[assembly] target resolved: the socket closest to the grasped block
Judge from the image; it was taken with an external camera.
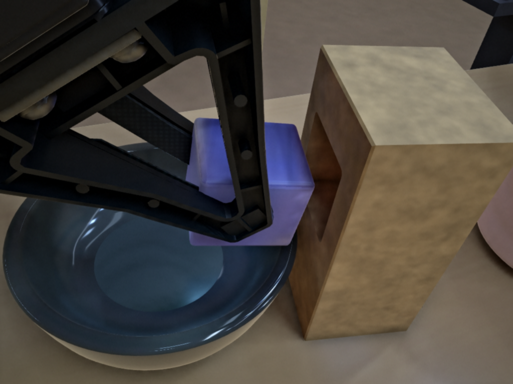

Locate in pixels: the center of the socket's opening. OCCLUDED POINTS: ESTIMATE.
(318, 177)
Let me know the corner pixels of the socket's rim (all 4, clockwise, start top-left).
(316, 109), (342, 172), (320, 244), (299, 181)
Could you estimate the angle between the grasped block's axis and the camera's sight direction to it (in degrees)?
71 degrees
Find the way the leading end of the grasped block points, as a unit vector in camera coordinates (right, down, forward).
[0.97, 0.03, 0.26]
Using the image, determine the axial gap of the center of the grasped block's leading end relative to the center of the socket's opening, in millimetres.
6.4 mm
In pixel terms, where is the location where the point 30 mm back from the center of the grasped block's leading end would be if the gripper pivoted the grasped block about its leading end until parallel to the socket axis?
(196, 188)
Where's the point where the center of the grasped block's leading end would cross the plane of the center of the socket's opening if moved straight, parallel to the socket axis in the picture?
(313, 184)
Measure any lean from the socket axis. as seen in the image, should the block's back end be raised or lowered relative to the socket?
it should be lowered.
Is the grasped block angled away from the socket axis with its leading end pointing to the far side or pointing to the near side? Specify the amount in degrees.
far side, 4 degrees
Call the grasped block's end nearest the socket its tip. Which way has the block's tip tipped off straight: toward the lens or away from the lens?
Away from the lens, by 4°.
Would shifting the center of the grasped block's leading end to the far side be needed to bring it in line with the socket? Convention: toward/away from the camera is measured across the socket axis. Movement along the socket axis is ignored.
no
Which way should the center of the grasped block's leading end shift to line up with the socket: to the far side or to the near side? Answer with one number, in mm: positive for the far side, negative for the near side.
-5.3
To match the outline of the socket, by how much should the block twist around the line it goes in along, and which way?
Anticlockwise, 3°.
